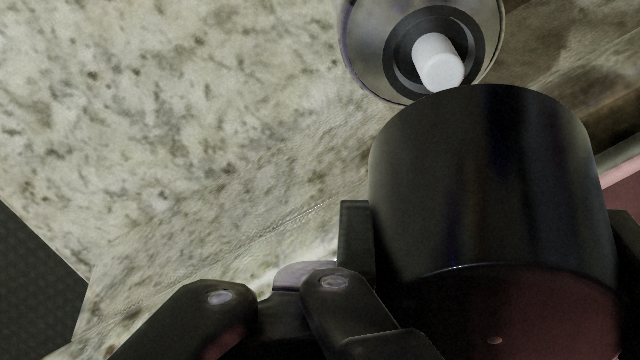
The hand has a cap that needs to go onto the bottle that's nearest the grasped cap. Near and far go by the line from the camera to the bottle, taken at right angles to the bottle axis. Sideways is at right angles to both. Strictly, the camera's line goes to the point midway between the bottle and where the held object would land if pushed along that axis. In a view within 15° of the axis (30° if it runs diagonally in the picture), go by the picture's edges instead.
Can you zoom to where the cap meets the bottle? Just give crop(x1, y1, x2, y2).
crop(250, 20, 580, 350)
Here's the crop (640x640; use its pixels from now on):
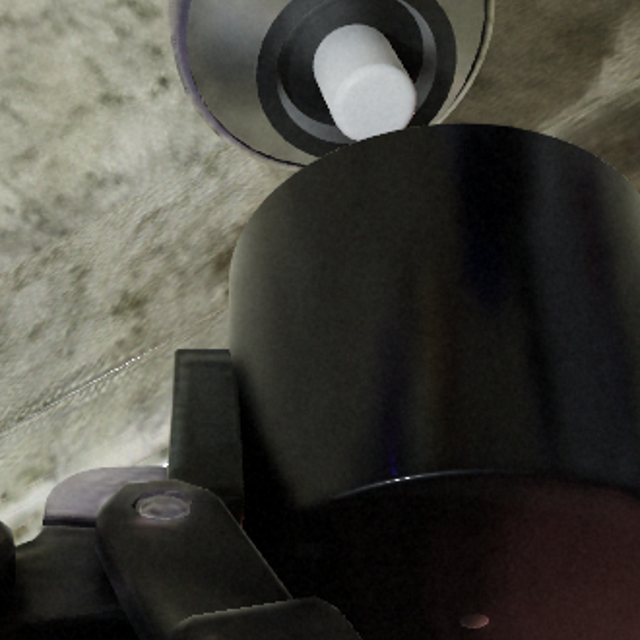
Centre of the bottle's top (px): [376, 107]
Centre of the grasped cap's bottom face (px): [439, 282]
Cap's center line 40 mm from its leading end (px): [469, 564]
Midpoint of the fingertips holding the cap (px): [436, 419]
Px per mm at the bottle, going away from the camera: 6.4
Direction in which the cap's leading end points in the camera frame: [0.07, -0.74, 0.66]
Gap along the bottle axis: 34 mm
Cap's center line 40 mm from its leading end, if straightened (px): [540, 486]
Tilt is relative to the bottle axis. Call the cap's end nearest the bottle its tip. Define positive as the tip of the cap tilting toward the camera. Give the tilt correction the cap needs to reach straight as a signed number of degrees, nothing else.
-11.4
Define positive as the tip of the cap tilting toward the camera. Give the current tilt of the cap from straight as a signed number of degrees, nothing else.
11.4
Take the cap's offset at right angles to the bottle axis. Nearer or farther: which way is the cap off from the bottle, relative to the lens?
Farther
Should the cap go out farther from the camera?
No
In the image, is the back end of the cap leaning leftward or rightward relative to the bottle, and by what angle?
Leftward, 14.5°
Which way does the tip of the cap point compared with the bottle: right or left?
Right
